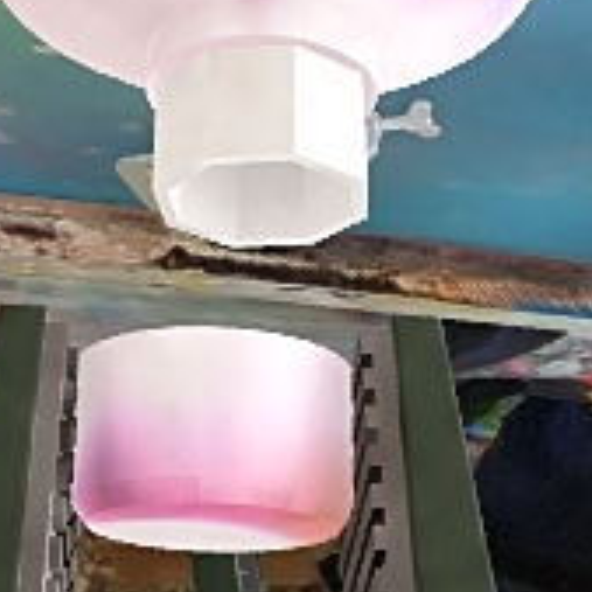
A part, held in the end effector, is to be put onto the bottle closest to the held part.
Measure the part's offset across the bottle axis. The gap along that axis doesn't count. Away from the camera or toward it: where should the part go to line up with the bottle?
Toward it
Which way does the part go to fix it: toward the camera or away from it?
Toward the camera, 4.4 mm.
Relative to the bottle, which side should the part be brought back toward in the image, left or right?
Right
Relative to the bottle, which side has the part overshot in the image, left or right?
Left
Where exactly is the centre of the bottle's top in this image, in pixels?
(261, 203)
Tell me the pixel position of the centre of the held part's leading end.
(215, 373)
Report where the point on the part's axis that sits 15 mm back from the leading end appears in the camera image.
(211, 520)
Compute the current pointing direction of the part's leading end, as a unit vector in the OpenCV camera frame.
[-0.01, -0.95, 0.32]
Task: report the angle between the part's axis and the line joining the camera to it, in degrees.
72°
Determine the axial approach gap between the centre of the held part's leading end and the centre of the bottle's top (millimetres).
16.7 mm
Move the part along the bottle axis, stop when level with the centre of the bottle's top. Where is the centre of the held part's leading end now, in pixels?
(217, 221)
